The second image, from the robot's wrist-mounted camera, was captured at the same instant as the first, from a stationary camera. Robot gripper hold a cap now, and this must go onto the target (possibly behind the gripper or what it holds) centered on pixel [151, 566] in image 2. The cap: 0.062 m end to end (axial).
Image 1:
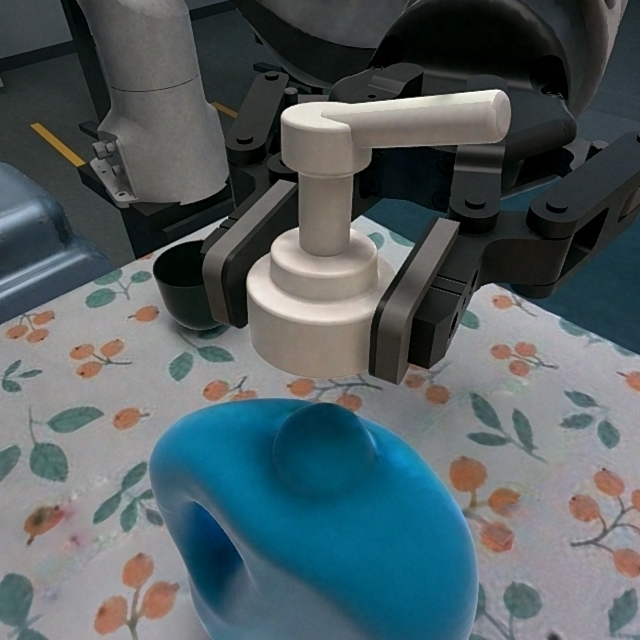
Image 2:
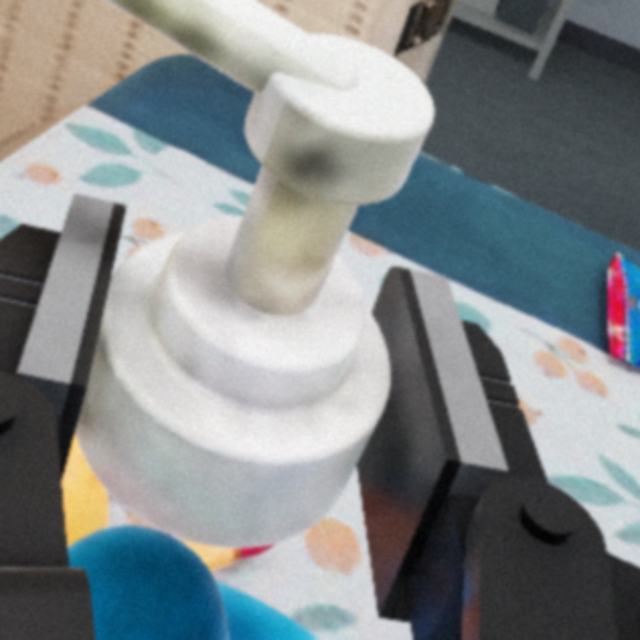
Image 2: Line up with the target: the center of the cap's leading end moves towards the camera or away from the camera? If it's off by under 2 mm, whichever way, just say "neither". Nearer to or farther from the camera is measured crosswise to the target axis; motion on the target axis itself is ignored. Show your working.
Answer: Image 2: lower end at (213,420), target at (151,566)
Image 1: lower end at (322,332), target at (320,421)
Let g be the gap along the axis, d the offset away from image 2's camera, and s the offset to the right in image 2
s ≈ 0.9 mm
In image 2 it looks 18.0 mm out along the axis: 0.67 g + 0.75 d = 18.0
In image 1 it looks 21.9 mm out along the axis: 0.61 g - 0.58 d + 0.53 s = 21.9
Solving: g = 31.3 mm, d = -4.0 mm
Answer: away
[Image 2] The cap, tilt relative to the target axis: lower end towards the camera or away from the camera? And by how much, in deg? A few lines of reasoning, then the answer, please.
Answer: If it were straight, the cap would be seen about 49° from end-on
It's seen about 42° from end-on
Its top leans 49 - 42 = 7° towards the camera, so its lower end points away from the camera
Answer: away, 7°
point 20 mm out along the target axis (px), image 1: (317,374)
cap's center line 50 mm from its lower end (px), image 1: (326,129)
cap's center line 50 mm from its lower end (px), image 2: (344,103)
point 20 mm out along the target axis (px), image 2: (190,462)
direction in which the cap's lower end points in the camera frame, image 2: [-0.31, 0.82, 0.49]
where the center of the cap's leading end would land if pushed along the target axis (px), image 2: (148,590)
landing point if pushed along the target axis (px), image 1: (326,411)
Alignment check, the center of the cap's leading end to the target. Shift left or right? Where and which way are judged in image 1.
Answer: left
